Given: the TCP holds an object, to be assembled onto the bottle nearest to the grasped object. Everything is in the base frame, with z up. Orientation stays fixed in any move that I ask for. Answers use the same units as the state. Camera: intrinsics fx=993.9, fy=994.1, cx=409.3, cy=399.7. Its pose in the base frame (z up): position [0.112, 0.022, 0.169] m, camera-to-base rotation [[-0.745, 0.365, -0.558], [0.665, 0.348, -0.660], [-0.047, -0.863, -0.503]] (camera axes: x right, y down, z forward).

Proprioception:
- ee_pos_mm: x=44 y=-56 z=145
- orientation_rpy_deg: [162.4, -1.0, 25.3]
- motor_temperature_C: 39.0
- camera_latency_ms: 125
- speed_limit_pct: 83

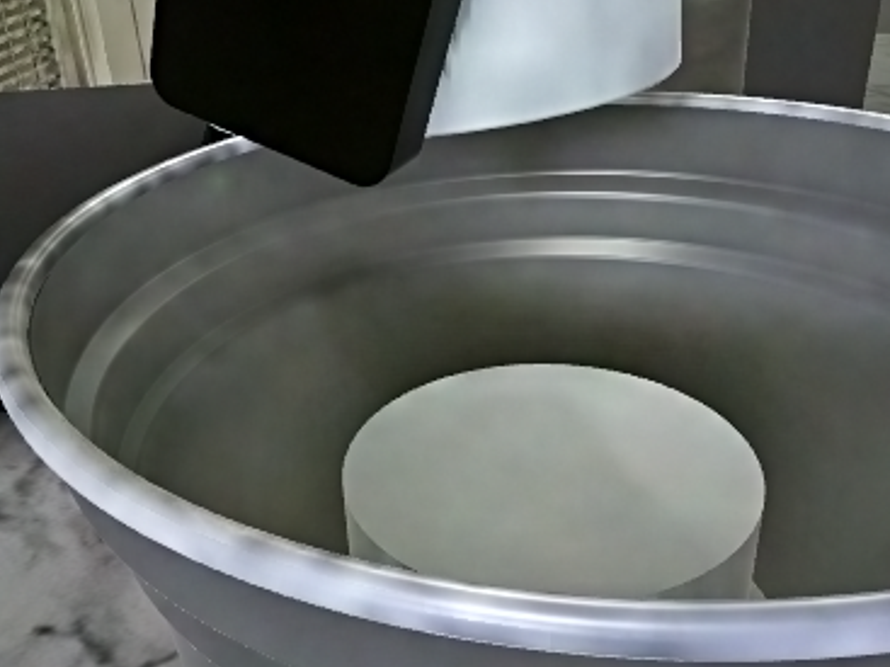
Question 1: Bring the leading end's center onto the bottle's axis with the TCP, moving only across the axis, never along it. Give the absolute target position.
x=51 y=-34 z=145
